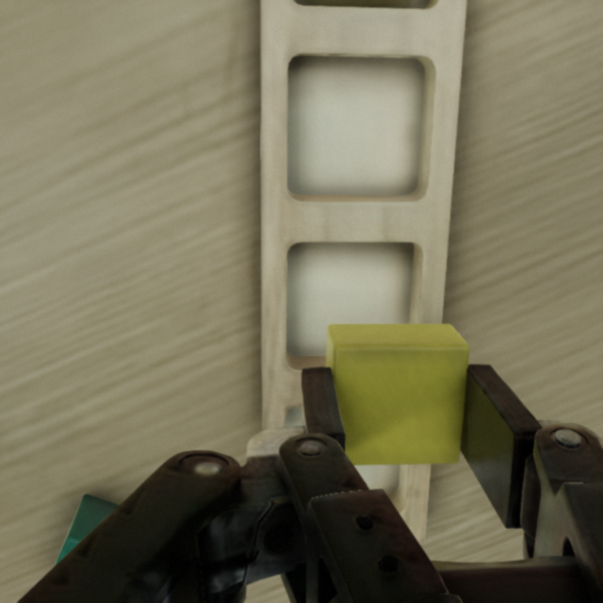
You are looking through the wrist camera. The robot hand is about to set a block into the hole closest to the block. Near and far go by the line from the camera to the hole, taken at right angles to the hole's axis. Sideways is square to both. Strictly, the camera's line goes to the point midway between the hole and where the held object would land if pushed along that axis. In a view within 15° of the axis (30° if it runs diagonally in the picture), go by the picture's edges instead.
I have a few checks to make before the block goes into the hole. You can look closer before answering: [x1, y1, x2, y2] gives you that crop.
[240, 210, 570, 540]
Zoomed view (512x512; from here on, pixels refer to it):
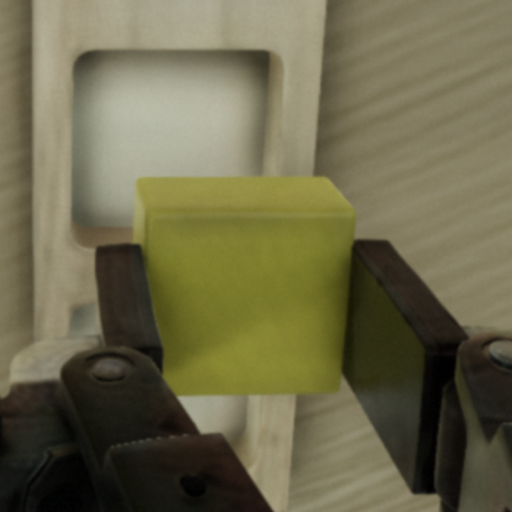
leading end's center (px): [226, 263]
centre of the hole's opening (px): [175, 151]
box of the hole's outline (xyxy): [70, 49, 285, 249]
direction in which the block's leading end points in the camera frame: [-0.07, -0.28, 0.96]
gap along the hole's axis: 30.2 mm
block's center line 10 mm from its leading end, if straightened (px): [239, 289]
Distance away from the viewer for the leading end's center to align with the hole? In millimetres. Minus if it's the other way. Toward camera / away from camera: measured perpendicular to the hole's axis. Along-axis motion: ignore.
-10.9
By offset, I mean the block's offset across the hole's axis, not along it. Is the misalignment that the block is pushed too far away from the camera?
Yes
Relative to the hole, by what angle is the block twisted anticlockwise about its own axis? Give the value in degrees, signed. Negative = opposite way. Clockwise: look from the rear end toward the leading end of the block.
0
